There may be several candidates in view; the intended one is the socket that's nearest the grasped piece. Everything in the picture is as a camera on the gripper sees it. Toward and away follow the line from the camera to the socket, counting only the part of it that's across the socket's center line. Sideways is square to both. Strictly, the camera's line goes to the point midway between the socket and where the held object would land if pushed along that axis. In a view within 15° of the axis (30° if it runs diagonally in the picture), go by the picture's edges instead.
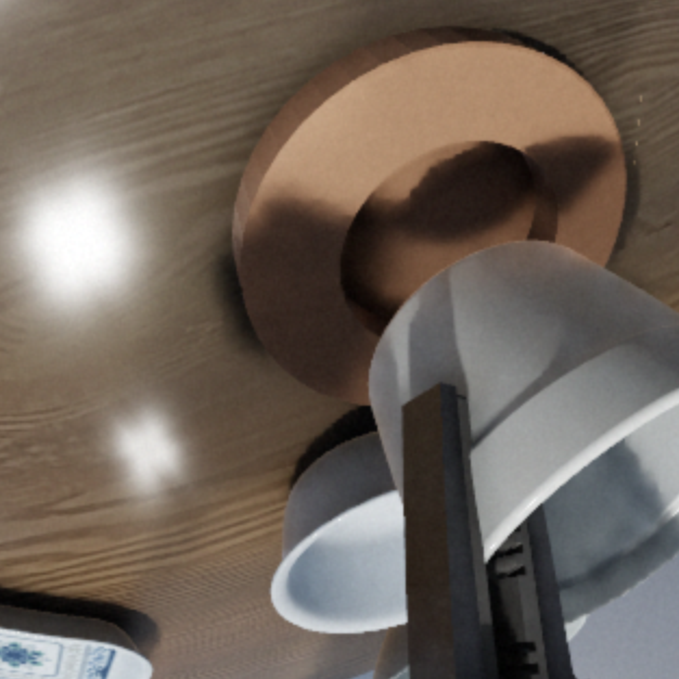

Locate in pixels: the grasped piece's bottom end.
[488, 348]
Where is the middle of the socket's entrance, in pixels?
[456, 252]
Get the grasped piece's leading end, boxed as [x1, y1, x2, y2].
[367, 237, 593, 439]
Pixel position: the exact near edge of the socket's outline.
[396, 169]
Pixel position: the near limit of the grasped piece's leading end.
[428, 275]
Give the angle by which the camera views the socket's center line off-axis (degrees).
42
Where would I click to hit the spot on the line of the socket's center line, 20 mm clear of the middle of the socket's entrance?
[484, 286]
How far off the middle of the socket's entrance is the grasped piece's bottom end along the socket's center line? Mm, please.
41.3 mm
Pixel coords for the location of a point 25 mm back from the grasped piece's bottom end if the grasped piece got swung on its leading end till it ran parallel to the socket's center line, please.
[534, 410]
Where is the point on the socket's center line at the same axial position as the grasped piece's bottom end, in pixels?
[519, 329]
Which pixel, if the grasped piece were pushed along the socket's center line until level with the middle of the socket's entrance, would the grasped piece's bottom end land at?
[430, 268]
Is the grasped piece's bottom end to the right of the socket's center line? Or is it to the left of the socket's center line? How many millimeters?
9.8 mm left
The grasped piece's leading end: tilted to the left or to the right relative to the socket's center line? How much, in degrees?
1 degree left
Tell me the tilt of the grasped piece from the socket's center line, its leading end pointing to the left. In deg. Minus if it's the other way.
1
